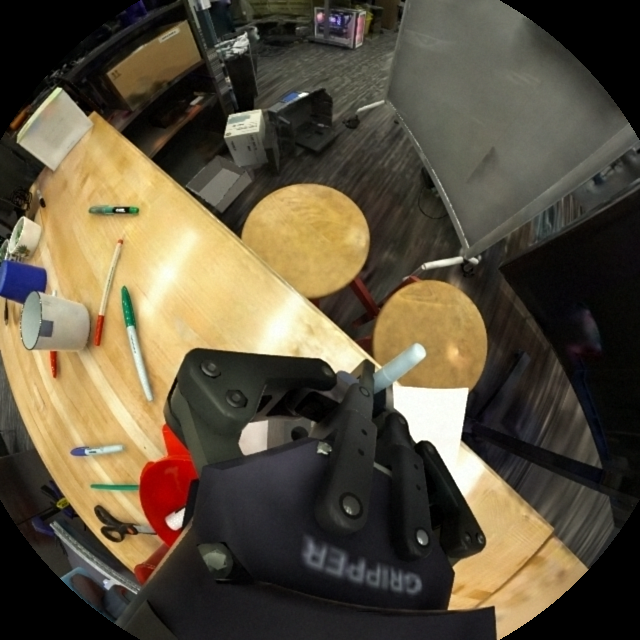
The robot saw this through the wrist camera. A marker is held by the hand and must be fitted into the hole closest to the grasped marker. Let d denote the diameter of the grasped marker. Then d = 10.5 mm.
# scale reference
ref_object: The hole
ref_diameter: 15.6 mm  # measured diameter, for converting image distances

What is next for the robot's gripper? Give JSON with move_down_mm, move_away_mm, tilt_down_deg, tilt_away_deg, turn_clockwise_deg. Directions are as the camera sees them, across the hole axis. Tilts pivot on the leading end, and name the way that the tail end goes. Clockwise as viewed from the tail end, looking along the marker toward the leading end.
{"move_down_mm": 1.8, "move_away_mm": -2.0, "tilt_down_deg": 2, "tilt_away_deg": -1, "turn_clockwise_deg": 0}
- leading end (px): (311, 426)
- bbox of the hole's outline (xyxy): [290, 426, 308, 444]
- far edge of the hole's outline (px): (307, 431)
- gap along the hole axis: 18.9 mm
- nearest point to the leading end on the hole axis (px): (310, 429)
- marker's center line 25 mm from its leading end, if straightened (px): (329, 417)
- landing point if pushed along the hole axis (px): (300, 432)
